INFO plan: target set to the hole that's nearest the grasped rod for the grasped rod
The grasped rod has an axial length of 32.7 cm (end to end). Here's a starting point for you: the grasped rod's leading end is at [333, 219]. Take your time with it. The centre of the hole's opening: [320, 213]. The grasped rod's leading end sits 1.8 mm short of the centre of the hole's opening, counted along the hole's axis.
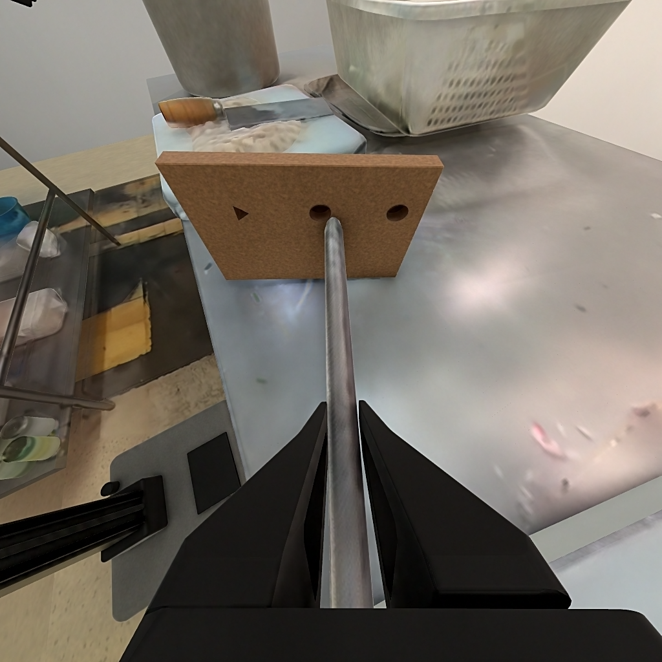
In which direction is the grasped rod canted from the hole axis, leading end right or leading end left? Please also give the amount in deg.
Right, 1 degree
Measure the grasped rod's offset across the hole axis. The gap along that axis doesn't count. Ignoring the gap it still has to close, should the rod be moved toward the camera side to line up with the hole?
Yes
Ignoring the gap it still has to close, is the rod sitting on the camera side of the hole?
No
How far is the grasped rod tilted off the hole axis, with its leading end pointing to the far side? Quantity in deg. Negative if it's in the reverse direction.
-4
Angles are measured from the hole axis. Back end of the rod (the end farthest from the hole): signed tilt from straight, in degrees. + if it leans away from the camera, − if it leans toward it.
4°
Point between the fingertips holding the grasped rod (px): [343, 410]
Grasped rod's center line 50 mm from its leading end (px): [335, 267]
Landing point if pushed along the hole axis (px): [332, 218]
